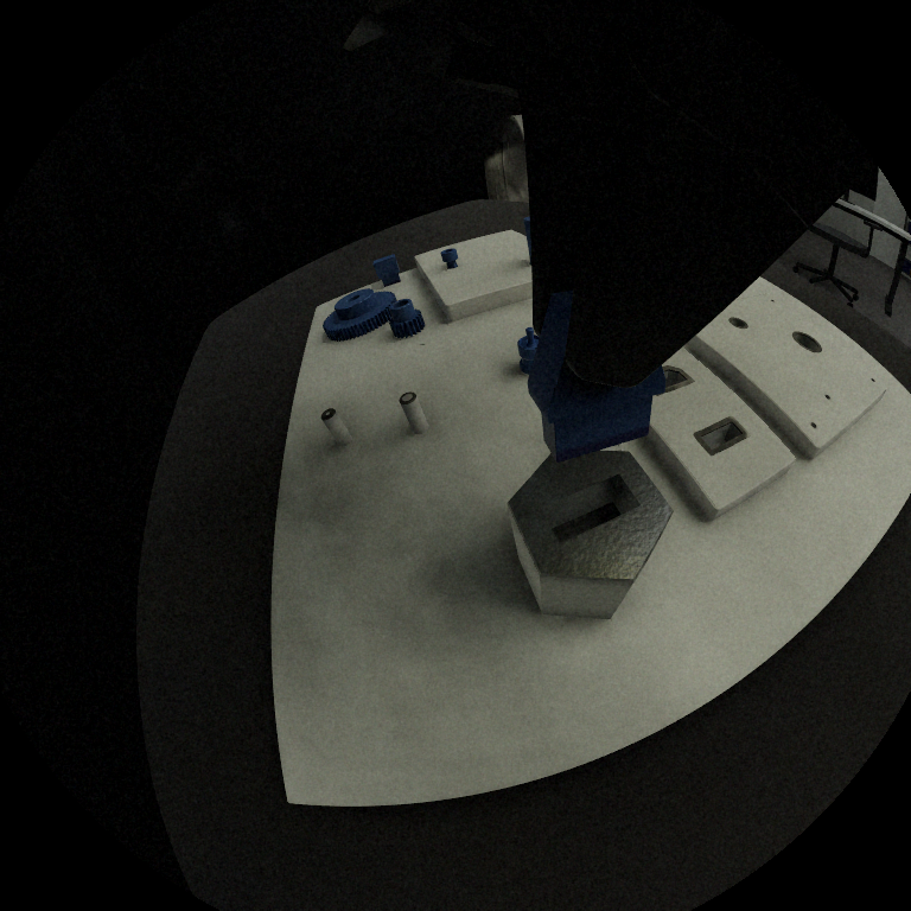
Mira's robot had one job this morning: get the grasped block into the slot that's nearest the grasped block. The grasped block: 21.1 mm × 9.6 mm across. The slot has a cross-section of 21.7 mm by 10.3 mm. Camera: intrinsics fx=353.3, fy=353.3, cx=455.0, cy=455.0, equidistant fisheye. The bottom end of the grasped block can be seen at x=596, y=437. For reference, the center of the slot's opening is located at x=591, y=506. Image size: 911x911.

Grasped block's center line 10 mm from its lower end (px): x=597, y=389
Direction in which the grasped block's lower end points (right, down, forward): [0.23, 0.75, 0.62]
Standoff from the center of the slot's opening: 23.8 mm
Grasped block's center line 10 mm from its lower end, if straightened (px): x=599, y=395
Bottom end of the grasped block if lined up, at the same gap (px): x=599, y=436
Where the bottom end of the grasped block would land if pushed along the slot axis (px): x=589, y=507

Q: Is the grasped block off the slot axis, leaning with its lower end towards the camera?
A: Yes

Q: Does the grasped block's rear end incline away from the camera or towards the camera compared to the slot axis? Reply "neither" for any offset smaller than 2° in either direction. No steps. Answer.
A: Away

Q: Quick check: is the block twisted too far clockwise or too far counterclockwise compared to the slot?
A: clockwise

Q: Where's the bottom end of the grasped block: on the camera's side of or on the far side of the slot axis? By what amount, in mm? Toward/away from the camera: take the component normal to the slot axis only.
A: 0.2 mm to the camera's side

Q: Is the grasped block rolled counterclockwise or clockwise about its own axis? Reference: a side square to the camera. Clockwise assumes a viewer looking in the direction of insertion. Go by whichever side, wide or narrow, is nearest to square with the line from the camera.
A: Counterclockwise

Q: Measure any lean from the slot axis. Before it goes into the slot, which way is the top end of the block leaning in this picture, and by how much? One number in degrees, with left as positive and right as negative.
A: 2.7°

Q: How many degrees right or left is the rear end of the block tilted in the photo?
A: 2.7° left.

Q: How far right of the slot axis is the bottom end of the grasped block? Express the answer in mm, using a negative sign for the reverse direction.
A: -0.5
